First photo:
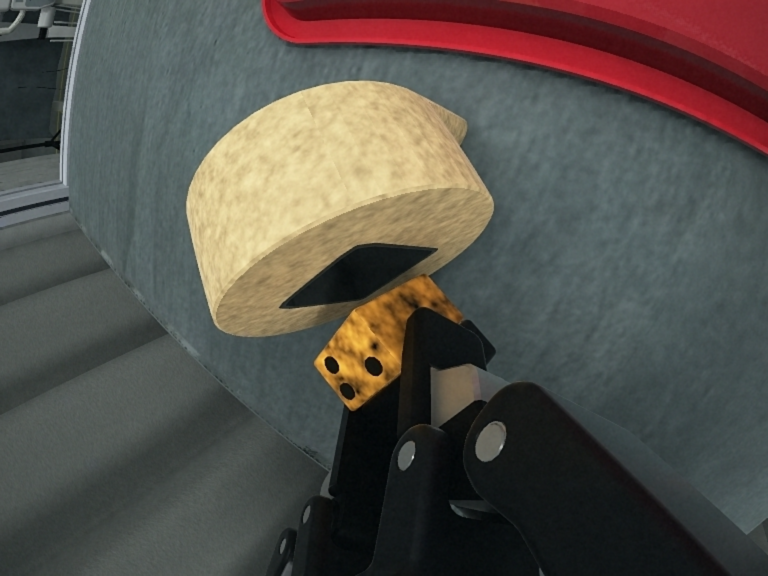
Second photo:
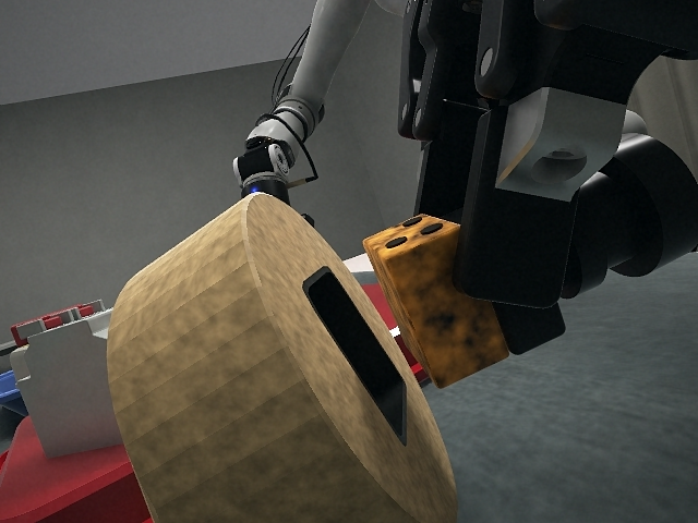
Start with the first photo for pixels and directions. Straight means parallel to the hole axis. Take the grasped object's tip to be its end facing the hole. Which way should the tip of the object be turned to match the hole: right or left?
Right

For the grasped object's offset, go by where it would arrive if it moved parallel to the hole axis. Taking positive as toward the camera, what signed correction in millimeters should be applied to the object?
-1.5 mm

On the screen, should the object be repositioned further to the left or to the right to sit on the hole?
It should be repositioned further to the right.

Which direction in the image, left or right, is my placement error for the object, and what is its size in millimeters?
Left, 2.3 mm
